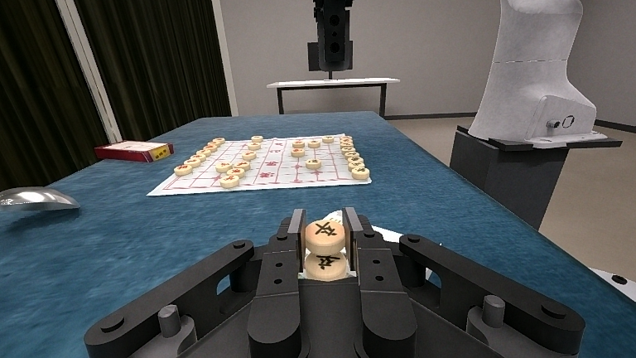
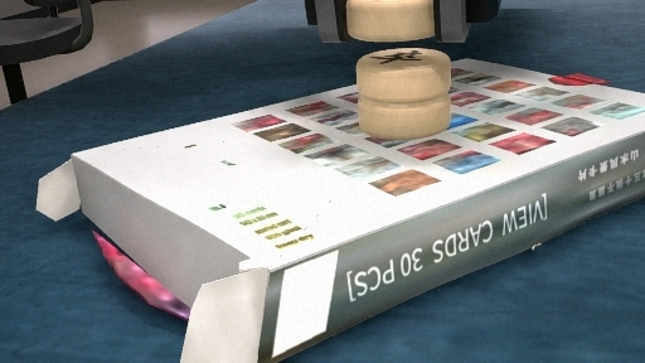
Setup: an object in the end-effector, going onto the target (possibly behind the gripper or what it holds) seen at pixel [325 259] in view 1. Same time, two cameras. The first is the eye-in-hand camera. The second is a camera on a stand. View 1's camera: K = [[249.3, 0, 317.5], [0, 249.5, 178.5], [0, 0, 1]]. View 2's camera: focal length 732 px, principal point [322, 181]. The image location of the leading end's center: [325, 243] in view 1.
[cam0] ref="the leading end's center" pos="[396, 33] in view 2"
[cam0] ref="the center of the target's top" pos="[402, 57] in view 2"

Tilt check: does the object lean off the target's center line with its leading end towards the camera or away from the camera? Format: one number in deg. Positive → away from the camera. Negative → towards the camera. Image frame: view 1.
0
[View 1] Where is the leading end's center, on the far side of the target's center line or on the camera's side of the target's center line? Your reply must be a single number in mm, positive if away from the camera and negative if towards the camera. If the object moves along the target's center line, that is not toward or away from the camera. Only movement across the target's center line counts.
6.0
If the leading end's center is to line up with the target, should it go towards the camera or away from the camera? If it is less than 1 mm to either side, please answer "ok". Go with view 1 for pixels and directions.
Towards
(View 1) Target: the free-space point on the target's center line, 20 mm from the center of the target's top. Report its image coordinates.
[324, 232]
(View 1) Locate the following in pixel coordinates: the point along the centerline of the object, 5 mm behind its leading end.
[325, 236]
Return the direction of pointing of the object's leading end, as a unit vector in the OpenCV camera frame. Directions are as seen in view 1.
[0.04, 0.92, 0.40]
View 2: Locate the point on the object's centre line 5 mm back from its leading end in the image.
[395, 13]
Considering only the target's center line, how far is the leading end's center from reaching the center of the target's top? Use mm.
7.7 mm
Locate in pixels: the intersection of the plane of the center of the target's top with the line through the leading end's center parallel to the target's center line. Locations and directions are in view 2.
[397, 62]
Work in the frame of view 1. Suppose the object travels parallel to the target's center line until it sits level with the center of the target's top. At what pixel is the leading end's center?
[325, 253]
